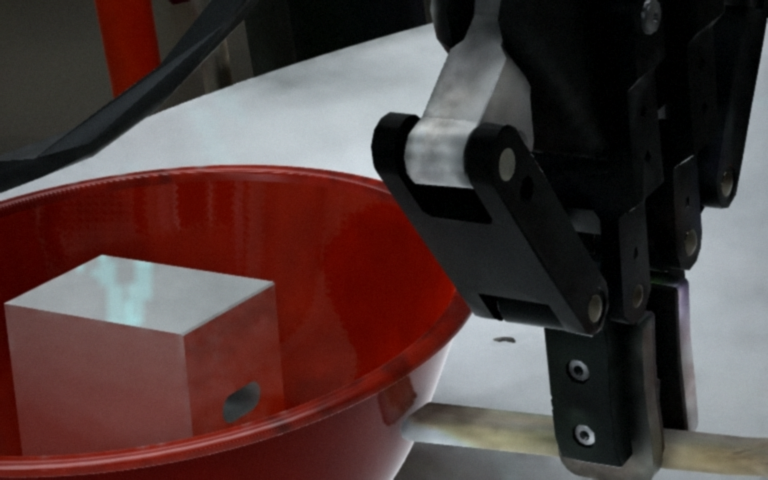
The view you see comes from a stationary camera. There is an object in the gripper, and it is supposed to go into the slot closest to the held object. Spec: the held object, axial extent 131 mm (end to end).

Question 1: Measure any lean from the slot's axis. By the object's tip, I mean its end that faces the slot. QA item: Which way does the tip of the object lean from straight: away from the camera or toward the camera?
The tip leans 2° away from the camera.

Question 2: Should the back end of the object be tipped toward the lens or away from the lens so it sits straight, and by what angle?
Away from the lens, 2°

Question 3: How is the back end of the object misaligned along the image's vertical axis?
Tilted up

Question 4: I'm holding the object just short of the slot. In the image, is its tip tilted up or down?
Down

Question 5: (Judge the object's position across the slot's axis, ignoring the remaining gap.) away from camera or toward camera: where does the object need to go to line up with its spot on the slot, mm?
toward camera, 1.7 mm

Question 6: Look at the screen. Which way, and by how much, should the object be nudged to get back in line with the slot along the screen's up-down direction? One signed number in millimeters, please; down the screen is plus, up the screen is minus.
+3.1 mm

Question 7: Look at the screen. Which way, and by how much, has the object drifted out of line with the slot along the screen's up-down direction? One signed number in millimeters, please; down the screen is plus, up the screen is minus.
-3.1 mm

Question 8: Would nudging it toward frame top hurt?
Yes
